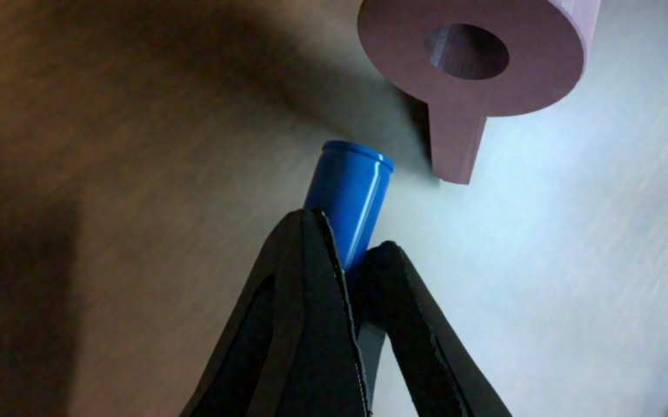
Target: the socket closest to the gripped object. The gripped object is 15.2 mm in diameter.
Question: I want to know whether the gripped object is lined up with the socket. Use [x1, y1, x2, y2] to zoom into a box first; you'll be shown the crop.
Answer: [250, 0, 600, 350]
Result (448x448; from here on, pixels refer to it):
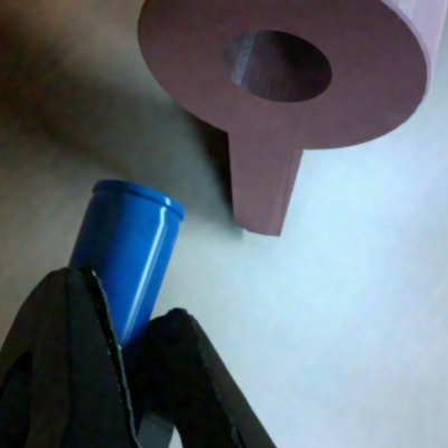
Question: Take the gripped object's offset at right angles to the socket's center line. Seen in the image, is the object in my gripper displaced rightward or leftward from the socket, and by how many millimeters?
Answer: Leftward, 14.8 mm
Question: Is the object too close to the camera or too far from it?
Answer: Too close
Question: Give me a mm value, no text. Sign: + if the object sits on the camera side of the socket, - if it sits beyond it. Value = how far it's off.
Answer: 6.2
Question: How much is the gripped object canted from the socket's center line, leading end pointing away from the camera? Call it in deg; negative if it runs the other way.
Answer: -10
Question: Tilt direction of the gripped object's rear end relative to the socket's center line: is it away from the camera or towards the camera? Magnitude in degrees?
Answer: 10° away
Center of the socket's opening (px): [275, 68]
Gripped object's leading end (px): [139, 198]
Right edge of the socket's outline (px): [329, 84]
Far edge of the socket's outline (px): [262, 98]
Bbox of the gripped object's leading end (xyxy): [94, 179, 185, 217]
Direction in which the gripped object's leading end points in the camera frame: [0.31, -0.94, 0.17]
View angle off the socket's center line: 53°
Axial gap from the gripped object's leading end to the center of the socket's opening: 35.7 mm
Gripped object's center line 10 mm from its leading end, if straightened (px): [120, 254]
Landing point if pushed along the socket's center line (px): [202, 22]
